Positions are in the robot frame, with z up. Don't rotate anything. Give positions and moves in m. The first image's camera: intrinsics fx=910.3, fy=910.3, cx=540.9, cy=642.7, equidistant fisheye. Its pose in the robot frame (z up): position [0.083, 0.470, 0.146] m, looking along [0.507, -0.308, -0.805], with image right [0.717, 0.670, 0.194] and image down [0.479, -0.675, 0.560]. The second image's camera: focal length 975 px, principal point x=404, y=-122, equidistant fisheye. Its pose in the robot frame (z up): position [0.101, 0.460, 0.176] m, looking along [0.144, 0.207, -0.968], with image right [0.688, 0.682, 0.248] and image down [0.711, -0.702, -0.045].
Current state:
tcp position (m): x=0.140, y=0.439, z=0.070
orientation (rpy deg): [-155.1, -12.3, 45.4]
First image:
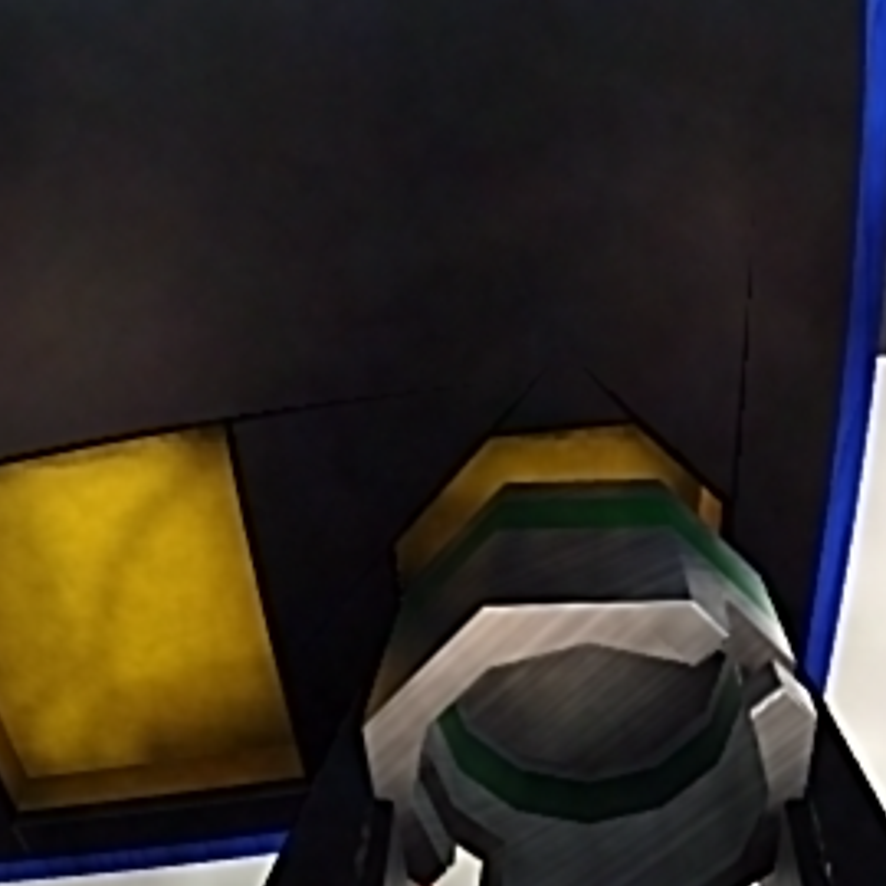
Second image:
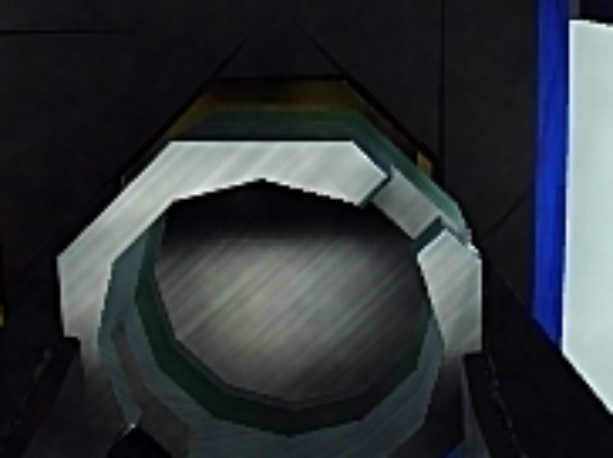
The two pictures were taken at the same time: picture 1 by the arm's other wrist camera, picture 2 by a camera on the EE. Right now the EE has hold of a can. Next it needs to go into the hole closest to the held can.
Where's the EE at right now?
x=0.140, y=0.439, z=0.070
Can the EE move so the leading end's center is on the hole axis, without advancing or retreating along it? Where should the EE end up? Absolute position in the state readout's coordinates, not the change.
x=0.140, y=0.439, z=0.070
